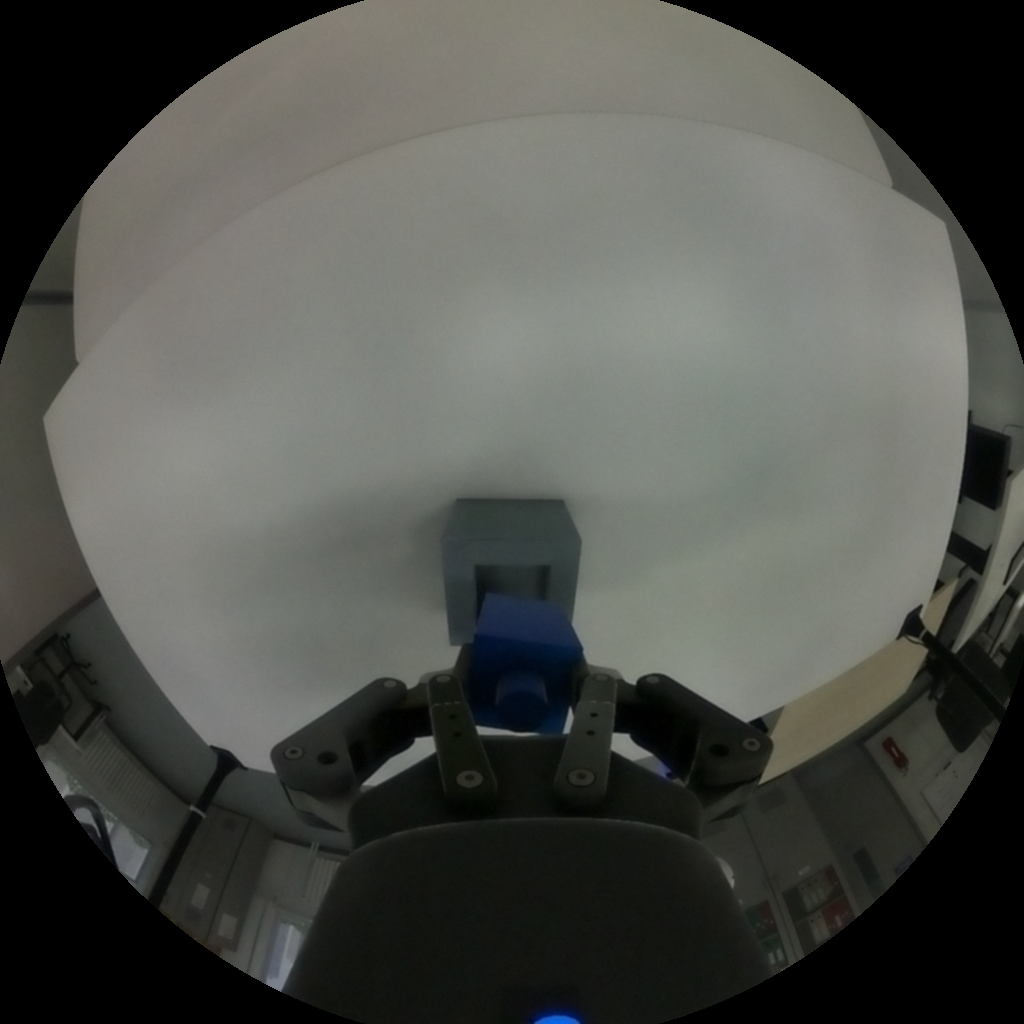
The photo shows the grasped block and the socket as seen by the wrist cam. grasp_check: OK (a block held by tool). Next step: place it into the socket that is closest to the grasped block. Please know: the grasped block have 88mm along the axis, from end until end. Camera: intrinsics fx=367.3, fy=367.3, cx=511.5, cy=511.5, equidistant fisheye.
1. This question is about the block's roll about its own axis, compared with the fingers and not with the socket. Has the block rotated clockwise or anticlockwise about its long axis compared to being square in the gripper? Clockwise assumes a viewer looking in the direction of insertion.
clockwise
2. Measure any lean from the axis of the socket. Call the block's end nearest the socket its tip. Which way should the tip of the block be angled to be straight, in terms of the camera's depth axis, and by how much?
Toward the camera, 19.6°
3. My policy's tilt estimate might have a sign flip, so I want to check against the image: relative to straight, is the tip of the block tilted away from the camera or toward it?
The tip is tilted away from the camera.
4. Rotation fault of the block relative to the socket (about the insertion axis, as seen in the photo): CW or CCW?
CW
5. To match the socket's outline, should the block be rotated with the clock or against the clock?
against
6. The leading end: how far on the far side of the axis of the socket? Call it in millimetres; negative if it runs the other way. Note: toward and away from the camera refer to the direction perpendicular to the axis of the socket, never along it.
-0.2
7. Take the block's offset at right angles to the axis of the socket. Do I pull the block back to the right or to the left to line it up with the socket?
left
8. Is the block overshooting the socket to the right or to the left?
right
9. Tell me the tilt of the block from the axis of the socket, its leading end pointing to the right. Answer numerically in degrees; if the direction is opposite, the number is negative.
0.4
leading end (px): (518, 633)
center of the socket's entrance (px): (511, 597)
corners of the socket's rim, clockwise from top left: (472, 564), (551, 565), (546, 626), (475, 626)
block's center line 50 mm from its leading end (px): (520, 669)
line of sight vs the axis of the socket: 34.0 degrees
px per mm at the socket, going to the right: 1.5
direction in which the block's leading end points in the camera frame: [0.00, -0.02, 1.00]
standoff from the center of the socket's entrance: 39.1 mm
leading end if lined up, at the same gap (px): (512, 634)
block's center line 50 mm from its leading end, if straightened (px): (521, 697)
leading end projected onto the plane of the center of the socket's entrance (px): (516, 597)
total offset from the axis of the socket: 3.5 mm
